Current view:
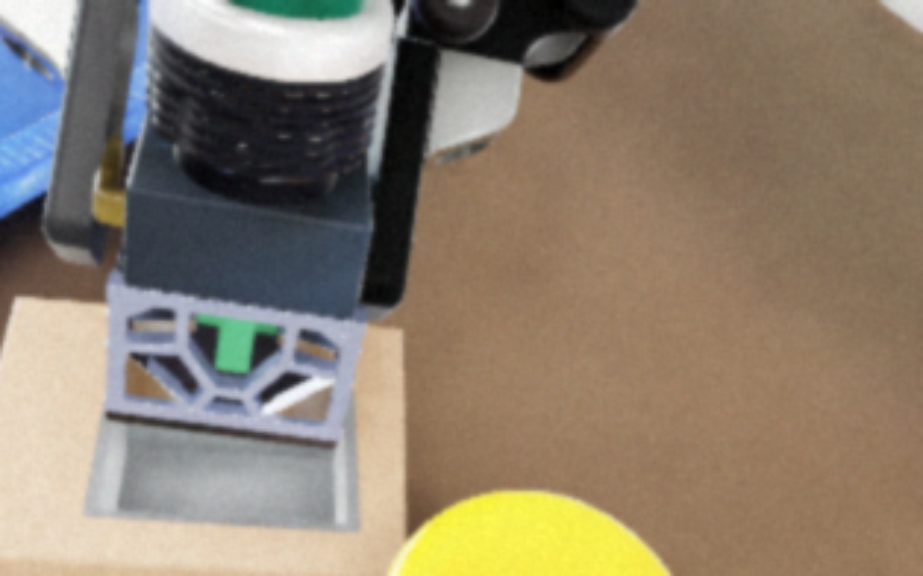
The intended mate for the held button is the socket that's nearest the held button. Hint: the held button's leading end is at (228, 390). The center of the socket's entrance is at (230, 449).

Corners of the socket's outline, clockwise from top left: (120, 378), (348, 395), (346, 524), (97, 509)
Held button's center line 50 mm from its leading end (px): (267, 102)
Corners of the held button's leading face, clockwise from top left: (125, 331), (338, 362), (336, 453), (104, 422)
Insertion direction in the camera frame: [-0.15, 0.60, 0.78]
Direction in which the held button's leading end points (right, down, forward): [-0.22, 0.70, 0.67]
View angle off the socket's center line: 38.0°
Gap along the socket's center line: 12.0 mm
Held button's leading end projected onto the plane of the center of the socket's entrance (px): (227, 437)

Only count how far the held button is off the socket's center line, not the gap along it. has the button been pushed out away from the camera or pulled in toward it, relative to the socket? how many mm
pushed out away from the camera, 2.4 mm

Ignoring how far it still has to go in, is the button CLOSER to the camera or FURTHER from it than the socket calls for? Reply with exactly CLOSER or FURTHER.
FURTHER

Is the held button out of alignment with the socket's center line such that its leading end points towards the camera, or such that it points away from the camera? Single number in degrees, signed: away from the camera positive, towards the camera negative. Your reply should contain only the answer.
-8.1

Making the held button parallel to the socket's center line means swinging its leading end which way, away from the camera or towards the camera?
Away

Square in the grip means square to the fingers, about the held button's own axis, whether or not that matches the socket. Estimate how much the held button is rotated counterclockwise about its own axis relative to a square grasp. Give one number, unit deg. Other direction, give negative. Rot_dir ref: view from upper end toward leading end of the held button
-0.1
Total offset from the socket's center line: 2.4 mm
